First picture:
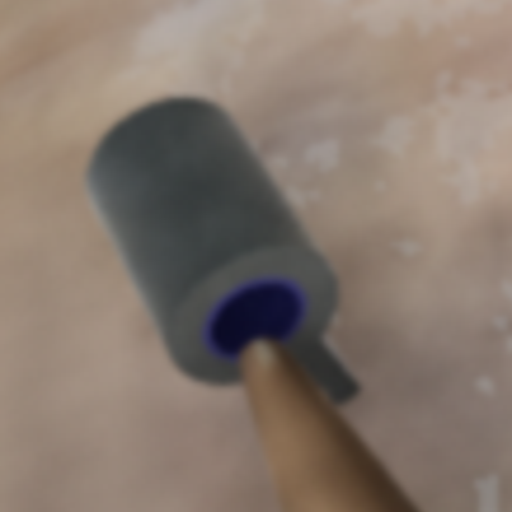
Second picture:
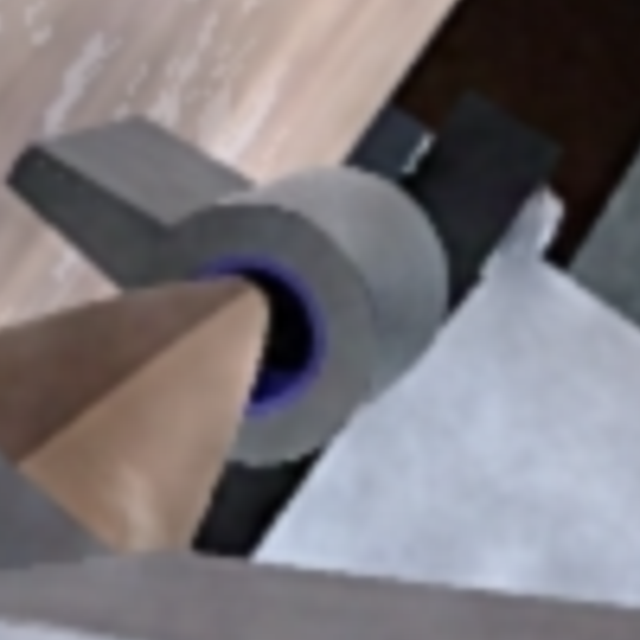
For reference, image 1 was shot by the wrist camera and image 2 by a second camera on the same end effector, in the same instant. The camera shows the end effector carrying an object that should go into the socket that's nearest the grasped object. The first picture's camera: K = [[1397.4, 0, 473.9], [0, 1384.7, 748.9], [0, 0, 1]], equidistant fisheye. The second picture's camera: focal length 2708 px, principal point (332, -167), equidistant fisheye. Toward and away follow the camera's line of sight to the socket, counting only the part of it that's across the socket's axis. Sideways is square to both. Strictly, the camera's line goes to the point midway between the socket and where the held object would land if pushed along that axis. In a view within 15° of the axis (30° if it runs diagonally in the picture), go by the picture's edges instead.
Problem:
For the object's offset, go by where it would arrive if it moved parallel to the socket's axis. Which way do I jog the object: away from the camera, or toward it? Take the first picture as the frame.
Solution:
toward
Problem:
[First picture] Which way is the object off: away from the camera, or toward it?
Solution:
away
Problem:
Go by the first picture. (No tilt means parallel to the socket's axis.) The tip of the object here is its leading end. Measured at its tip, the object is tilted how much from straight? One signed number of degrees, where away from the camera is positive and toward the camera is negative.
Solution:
+3°
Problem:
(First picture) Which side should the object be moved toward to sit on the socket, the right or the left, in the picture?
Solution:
right
